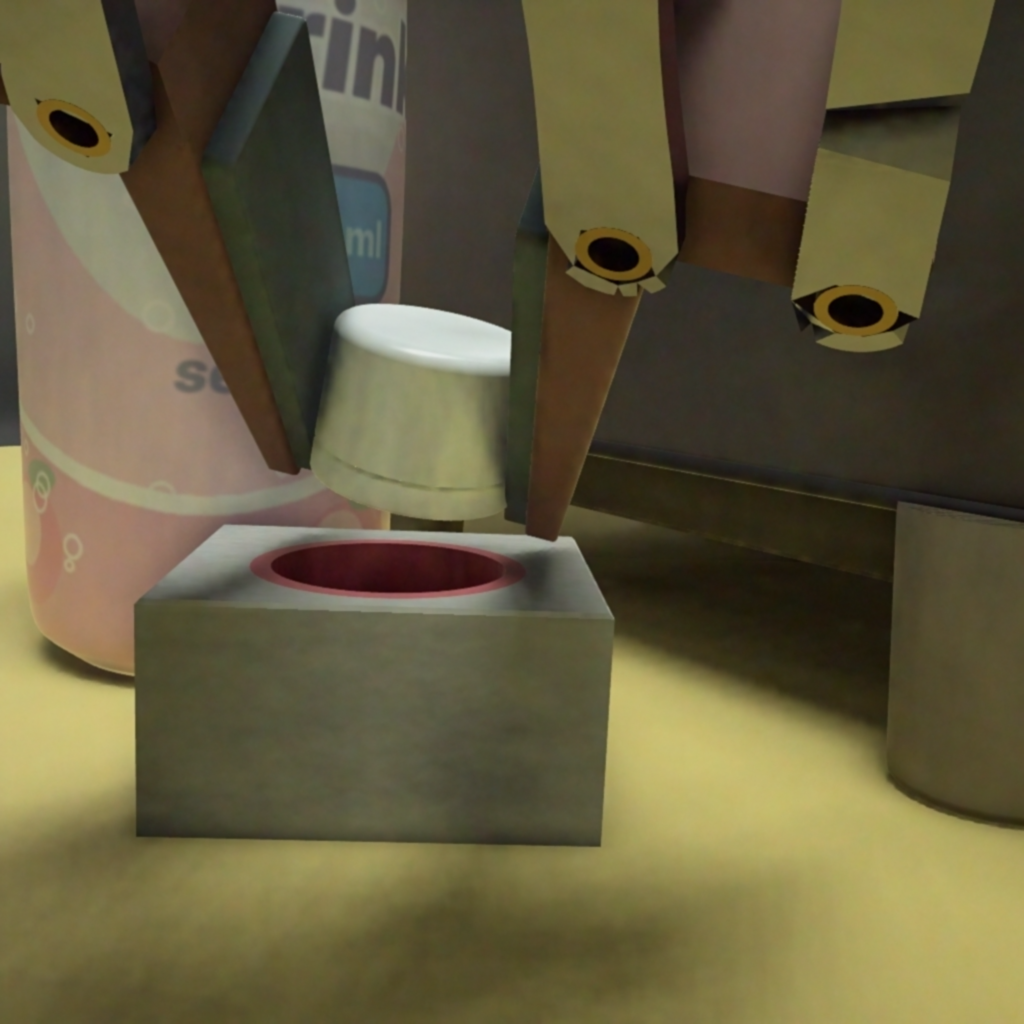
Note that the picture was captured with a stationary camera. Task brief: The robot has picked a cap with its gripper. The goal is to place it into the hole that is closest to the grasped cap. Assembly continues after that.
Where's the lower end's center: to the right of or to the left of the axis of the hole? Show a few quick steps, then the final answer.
Lower end at (411, 479), hole at (389, 565)
Gap along the axis ≈ 11.6 mm
Pushed straight in, it lands at (409, 567)
Its miss has a component of 19.9 px to the right
Scale that way ≈ 7.63 px/mm
Offset = 19.9 / 7.63 = 2.6 mm
=> Right
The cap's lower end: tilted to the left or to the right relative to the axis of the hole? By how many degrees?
8° left
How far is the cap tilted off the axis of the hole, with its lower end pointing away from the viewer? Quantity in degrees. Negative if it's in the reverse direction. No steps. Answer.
12
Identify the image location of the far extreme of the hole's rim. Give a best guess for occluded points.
(391, 543)
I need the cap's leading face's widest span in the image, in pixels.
204
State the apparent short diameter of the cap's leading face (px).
70
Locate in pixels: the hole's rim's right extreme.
(505, 568)
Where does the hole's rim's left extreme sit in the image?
(271, 562)
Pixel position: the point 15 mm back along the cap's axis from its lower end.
(432, 369)
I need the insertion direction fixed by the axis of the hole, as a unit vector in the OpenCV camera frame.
[-0.04, 0.99, 0.16]
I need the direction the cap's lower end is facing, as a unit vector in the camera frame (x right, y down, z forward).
[-0.20, 0.91, 0.35]
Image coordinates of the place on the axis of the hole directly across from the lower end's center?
(391, 478)
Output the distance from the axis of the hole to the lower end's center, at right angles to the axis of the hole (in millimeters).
2.7
